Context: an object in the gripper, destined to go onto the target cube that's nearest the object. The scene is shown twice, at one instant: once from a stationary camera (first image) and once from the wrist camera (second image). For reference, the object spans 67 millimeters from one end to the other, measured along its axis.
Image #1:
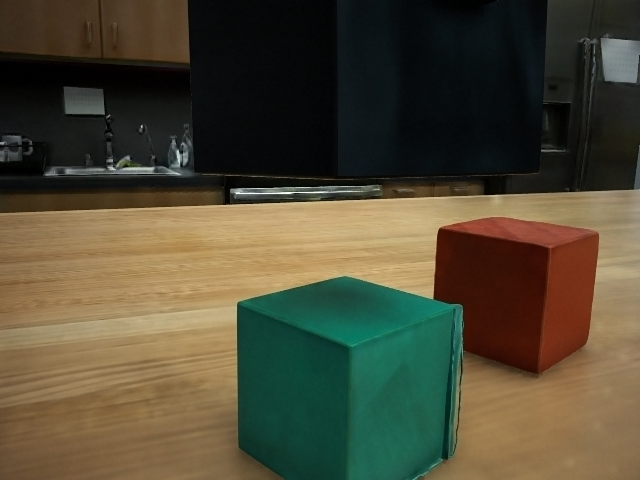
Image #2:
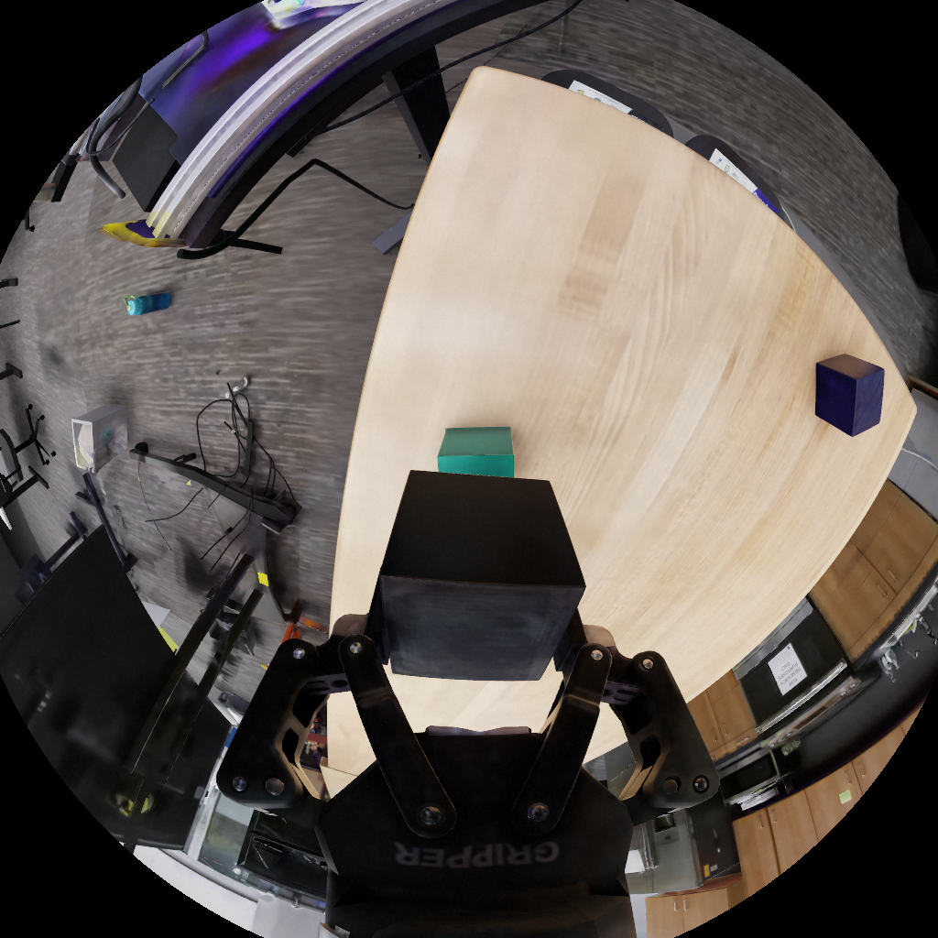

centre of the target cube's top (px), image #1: [349, 302]
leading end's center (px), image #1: [358, 174]
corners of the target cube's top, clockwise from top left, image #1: [234, 300], [347, 273], [463, 305], [351, 346]
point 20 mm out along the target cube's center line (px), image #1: [351, 232]
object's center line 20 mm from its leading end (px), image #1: [359, 98]
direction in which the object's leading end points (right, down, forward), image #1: [0.01, 0.99, 0.14]
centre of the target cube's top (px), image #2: [476, 490]
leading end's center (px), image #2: [473, 530]
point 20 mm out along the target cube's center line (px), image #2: [475, 509]
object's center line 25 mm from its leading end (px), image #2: [474, 564]
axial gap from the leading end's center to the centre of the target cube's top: 35.5 mm
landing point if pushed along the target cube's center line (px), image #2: [477, 493]
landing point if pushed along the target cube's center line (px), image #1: [354, 301]
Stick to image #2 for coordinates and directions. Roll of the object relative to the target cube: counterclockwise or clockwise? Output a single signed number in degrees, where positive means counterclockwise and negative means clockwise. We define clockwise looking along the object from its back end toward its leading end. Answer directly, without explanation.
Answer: -8
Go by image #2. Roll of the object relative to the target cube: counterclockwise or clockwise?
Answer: clockwise
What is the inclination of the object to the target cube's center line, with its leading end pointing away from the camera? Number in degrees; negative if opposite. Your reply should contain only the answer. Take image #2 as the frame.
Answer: -1
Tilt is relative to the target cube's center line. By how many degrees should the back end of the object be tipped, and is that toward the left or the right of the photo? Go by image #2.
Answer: 4°, toward the left.
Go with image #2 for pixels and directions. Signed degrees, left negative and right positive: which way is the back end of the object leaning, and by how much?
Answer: +4°
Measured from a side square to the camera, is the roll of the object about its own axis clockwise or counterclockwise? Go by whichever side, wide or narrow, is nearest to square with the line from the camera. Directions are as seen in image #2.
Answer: clockwise
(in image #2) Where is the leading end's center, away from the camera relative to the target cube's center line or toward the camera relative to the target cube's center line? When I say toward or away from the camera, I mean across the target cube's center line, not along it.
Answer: away
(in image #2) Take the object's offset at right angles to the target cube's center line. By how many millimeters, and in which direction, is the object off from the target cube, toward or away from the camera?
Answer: 2.4 mm away from the camera
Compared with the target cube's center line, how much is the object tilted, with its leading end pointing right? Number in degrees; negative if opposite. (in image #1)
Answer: 2
